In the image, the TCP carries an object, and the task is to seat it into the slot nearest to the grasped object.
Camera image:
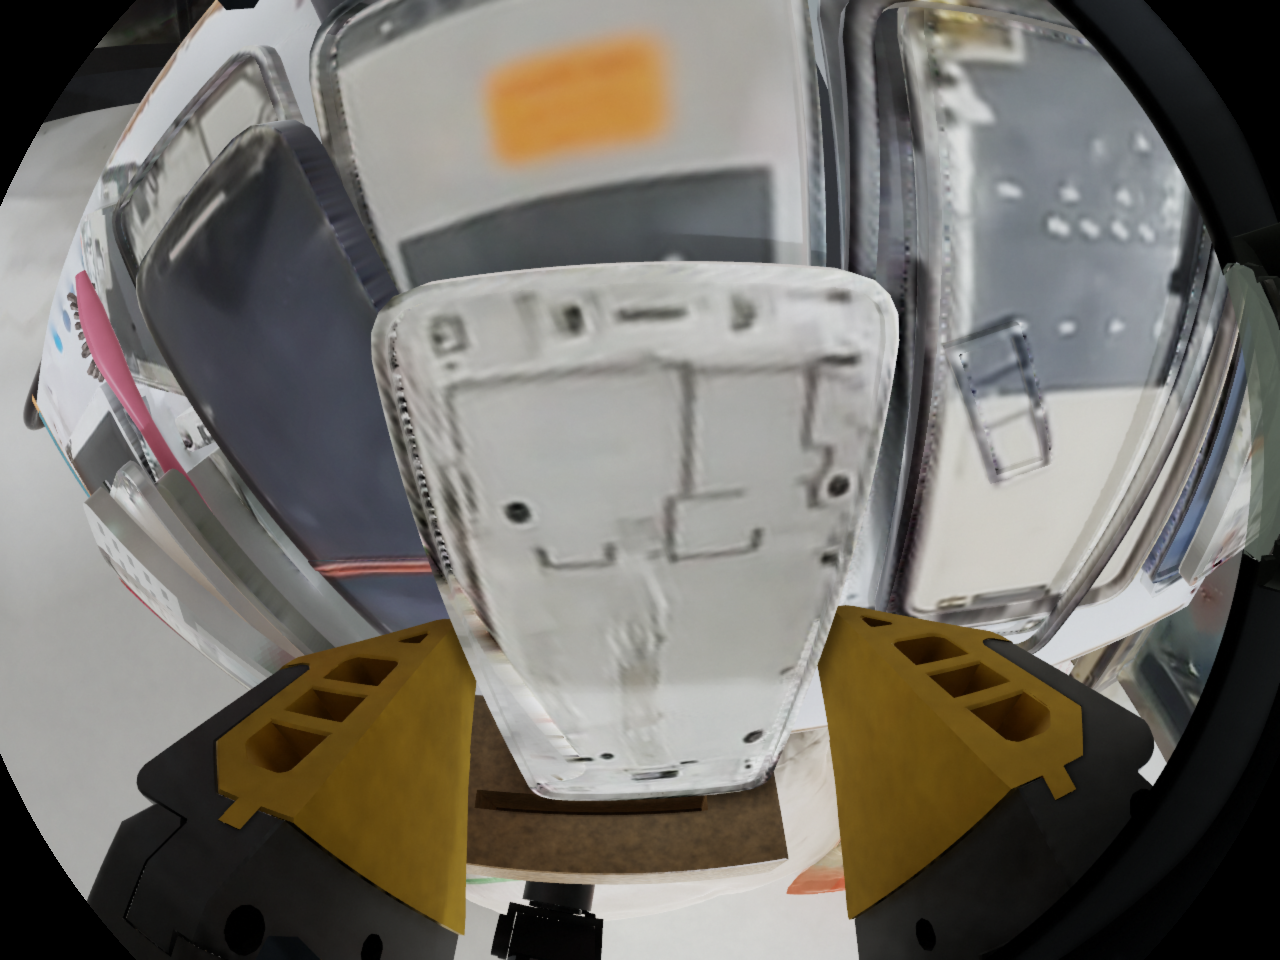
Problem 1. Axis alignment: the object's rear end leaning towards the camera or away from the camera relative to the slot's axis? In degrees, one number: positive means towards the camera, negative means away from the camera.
-5
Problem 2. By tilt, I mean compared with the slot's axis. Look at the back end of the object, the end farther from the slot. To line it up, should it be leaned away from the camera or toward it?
Toward it
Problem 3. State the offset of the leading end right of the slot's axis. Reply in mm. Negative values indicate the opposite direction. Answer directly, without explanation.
+20.0
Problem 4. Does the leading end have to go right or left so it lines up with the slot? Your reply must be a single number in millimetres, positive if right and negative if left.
-20.0
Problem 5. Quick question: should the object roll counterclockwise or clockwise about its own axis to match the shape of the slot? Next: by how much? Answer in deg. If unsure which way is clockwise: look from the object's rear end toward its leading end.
1 degree clockwise
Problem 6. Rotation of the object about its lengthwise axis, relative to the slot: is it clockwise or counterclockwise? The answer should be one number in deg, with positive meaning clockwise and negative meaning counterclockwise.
-1
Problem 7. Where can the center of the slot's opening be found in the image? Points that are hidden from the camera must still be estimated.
(588, 805)
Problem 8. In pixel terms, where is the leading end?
(651, 792)
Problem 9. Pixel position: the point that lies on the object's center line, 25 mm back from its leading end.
(650, 758)
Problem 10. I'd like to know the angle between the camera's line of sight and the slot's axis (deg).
17
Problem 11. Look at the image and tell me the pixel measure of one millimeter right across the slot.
3.2
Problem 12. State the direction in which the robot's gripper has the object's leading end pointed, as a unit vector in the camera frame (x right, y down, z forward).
[0.03, 0.86, 0.51]
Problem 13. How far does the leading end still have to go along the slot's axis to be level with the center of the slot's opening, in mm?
1.1 mm
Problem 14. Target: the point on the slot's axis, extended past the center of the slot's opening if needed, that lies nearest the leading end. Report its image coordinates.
(587, 804)
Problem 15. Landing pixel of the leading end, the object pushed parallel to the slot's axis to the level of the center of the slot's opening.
(651, 793)
